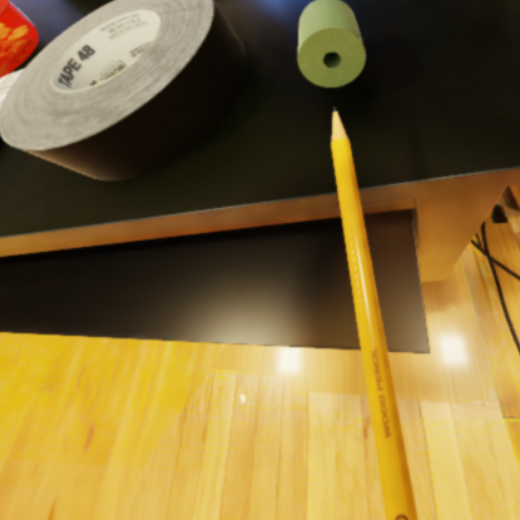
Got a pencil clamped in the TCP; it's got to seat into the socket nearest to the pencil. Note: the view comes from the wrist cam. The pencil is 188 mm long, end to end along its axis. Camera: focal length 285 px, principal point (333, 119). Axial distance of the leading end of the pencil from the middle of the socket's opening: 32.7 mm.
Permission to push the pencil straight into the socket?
No. Swing the pencil's tail end 2 deg left and 20 deg toward the camera, pivoting on its leading end. Move the pencil 2 mm right and 4 mm toward the camera. Then guide it straight in.
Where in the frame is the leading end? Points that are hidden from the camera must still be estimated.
(334, 106)
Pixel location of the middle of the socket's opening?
(332, 60)
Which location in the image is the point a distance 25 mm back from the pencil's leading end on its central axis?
(343, 160)
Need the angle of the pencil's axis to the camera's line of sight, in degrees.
60
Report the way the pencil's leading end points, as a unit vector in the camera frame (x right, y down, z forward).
[-0.14, -0.88, 0.46]
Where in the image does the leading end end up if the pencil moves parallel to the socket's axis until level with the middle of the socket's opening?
(329, 66)
